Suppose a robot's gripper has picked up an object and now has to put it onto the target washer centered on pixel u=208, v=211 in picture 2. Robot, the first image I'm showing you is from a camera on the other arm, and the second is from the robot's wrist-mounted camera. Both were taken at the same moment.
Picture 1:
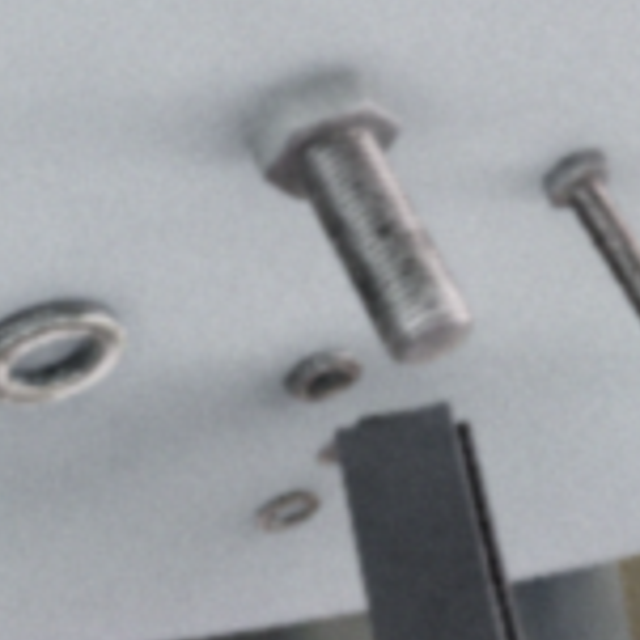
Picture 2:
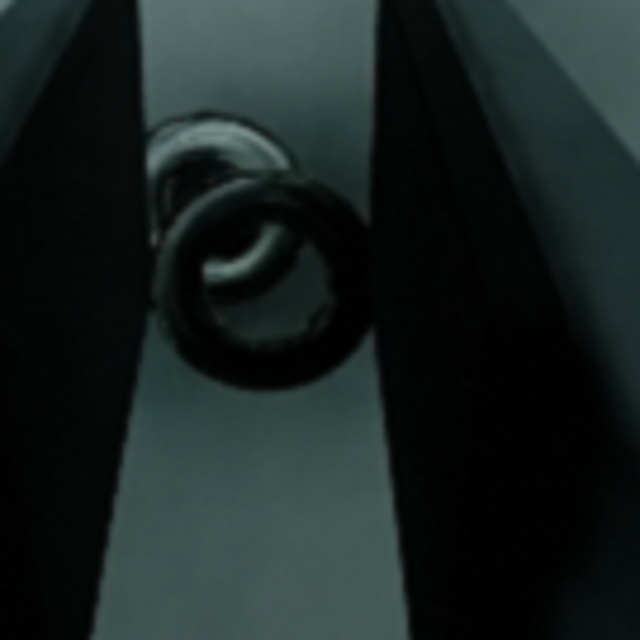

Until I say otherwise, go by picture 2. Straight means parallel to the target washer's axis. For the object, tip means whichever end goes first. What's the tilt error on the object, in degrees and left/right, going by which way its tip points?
10.1° left
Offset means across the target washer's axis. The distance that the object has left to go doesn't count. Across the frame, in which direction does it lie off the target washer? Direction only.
right
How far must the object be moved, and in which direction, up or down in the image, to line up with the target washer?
2.6 mm up
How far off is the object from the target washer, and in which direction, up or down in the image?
2.6 mm down
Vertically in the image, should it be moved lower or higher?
Higher
